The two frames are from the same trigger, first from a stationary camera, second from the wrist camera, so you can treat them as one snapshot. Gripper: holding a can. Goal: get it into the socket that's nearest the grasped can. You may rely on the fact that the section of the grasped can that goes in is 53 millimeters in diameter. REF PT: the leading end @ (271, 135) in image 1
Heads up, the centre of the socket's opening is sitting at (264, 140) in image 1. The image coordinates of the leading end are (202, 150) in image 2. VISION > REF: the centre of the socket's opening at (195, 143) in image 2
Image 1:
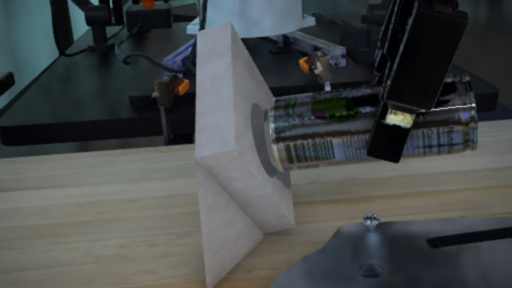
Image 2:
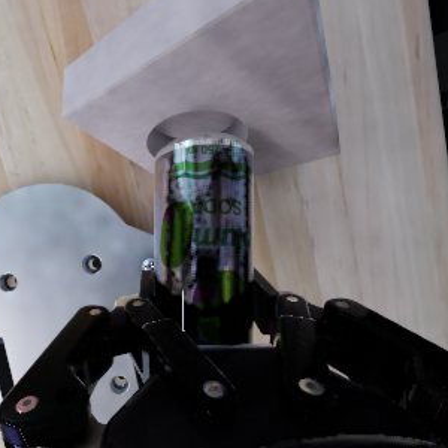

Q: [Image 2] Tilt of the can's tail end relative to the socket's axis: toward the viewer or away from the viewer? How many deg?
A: away, 7 deg
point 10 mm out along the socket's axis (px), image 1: (277, 137)
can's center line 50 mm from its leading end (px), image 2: (202, 241)
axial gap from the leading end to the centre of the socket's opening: 4.8 mm
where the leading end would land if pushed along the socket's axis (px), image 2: (202, 142)
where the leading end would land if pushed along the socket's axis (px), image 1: (265, 137)
